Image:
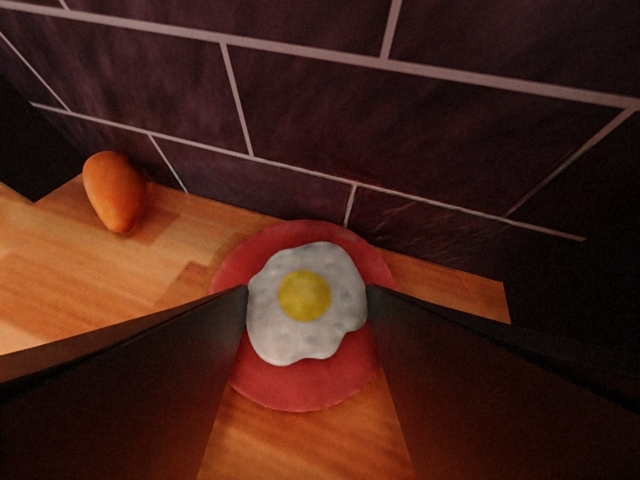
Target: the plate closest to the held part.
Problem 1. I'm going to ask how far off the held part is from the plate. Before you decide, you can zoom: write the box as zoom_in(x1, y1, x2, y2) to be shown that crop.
zoom_in(130, 130, 480, 480)
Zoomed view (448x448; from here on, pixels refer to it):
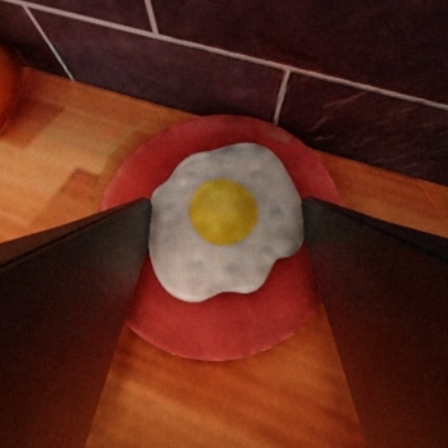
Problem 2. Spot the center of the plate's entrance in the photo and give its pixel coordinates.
(226, 207)
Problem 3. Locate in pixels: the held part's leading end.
(225, 213)
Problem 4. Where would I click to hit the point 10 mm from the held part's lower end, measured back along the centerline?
(224, 208)
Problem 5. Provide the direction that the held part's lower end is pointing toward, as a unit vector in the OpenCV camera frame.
[-0.05, 0.43, 0.90]
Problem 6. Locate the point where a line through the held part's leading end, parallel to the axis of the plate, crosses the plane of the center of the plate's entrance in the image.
(225, 217)
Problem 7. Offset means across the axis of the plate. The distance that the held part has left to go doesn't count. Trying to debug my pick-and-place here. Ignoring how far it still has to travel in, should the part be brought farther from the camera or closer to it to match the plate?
Farther
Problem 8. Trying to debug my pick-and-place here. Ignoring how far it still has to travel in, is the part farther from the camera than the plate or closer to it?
Closer
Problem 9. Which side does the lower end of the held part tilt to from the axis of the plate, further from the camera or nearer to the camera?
further
